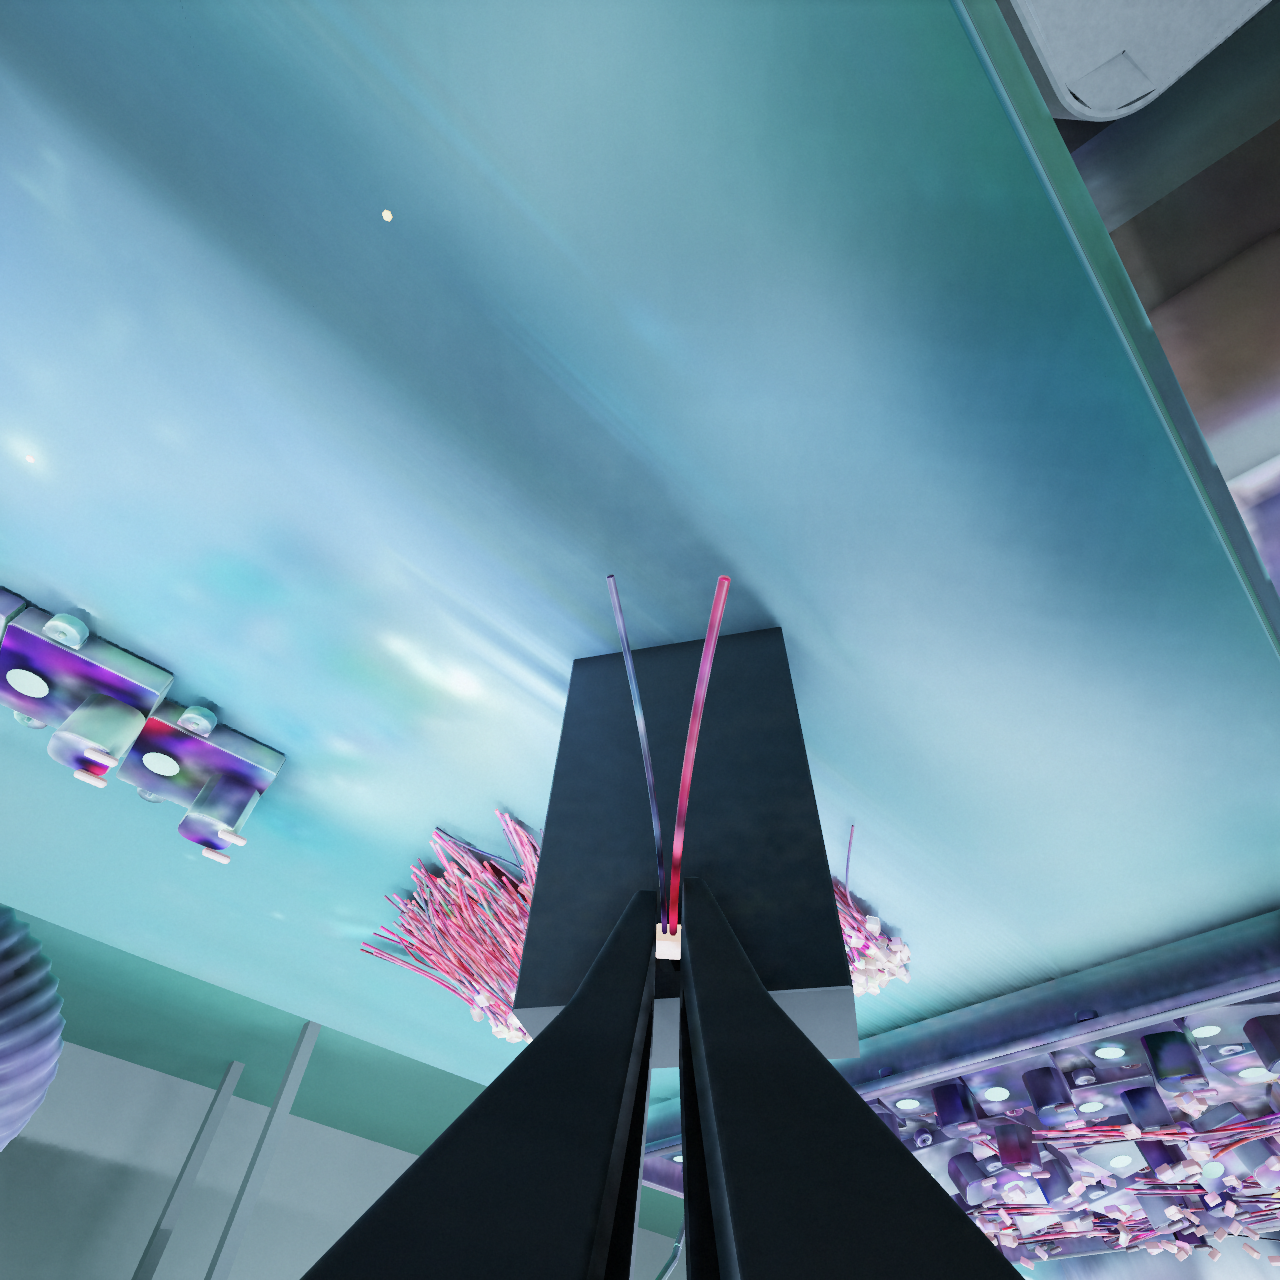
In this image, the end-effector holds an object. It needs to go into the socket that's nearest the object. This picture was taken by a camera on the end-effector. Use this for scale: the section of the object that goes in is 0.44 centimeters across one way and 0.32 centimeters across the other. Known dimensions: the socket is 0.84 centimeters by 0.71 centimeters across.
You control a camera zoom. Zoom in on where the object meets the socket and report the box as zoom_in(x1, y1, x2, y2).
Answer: zoom_in(560, 820, 770, 1030)
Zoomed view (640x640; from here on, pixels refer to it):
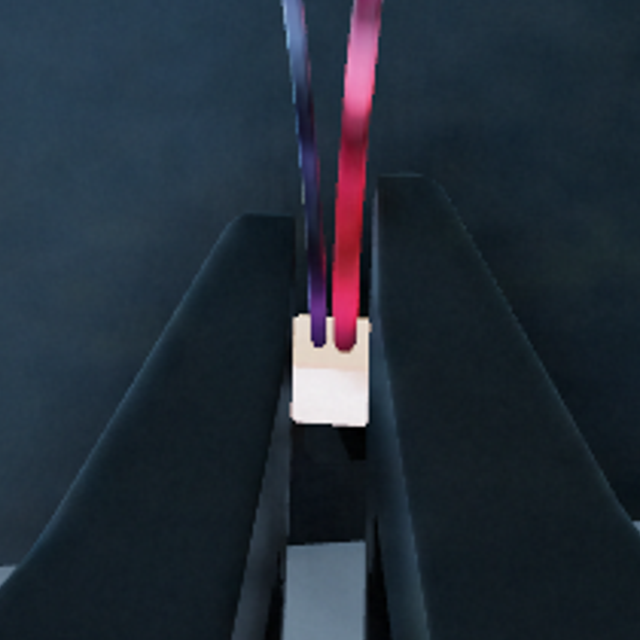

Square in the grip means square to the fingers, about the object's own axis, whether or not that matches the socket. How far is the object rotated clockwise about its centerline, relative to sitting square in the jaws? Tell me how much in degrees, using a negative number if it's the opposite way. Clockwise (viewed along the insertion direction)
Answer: 1

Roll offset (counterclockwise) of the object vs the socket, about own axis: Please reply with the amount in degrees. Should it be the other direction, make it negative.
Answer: -3

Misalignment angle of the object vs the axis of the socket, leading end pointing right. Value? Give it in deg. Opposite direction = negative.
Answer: -12

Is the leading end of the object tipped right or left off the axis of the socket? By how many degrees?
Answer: 12 degrees left
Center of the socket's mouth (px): [380, 393]
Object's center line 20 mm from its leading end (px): [334, 184]
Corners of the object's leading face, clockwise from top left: [293, 368], [373, 373], [371, 430], [289, 424]
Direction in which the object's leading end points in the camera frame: [0.02, 0.79, 0.61]
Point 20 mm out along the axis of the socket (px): [301, 187]
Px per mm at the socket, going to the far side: 17.5
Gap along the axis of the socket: 1.0 mm
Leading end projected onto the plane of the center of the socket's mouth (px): [335, 408]
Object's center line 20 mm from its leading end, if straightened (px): [247, 191]
